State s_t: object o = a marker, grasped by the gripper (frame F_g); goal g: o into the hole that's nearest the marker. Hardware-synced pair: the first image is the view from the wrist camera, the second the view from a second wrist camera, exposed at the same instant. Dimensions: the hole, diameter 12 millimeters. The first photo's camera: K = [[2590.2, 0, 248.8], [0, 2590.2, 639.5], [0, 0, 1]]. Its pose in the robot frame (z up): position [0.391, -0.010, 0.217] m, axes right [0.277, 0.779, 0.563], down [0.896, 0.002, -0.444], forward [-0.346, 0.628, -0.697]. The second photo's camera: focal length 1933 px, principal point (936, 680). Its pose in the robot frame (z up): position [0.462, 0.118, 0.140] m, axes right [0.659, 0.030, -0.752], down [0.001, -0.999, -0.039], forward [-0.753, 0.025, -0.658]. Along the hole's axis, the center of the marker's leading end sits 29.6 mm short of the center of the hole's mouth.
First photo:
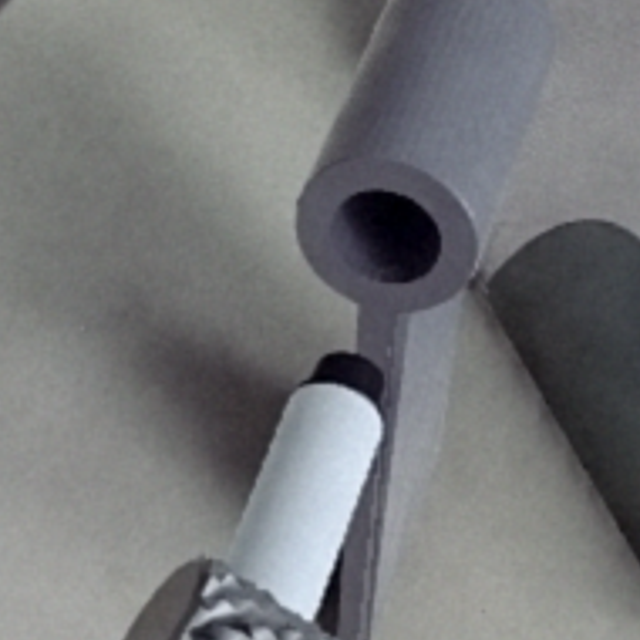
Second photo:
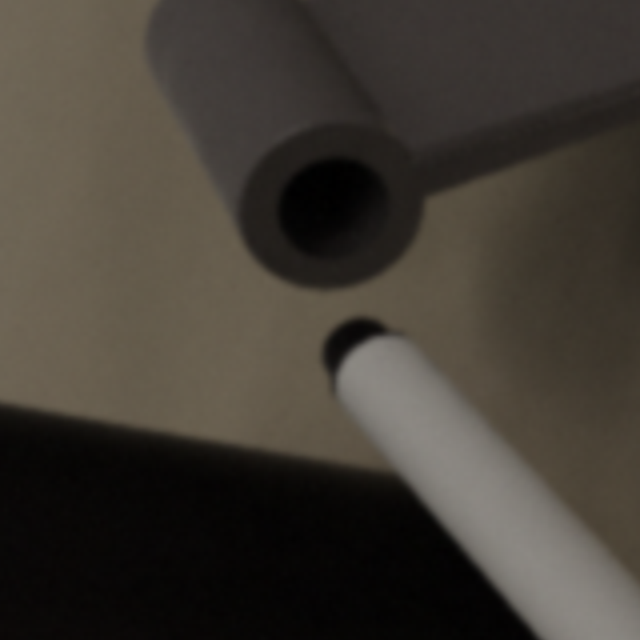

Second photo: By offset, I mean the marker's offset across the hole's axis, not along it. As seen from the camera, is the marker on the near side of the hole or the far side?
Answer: near

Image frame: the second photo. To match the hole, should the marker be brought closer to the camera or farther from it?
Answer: Farther

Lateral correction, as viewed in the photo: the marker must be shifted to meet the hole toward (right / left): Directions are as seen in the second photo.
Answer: Right

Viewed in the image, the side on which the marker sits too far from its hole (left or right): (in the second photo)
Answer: Left

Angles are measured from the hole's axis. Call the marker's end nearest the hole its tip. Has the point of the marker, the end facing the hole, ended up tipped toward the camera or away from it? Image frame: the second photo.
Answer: Toward the camera

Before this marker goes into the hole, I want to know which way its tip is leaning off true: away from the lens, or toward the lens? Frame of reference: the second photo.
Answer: Toward the lens
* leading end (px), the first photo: (351, 375)
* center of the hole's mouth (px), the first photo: (385, 237)
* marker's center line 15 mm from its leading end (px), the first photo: (306, 492)
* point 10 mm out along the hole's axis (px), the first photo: (362, 295)
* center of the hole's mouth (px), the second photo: (334, 209)
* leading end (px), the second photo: (355, 349)
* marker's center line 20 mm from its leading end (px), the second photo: (453, 458)
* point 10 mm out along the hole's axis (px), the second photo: (363, 255)
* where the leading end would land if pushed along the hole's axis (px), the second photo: (268, 200)
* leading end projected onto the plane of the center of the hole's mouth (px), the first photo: (423, 196)

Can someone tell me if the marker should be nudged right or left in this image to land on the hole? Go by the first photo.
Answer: It should be nudged left.
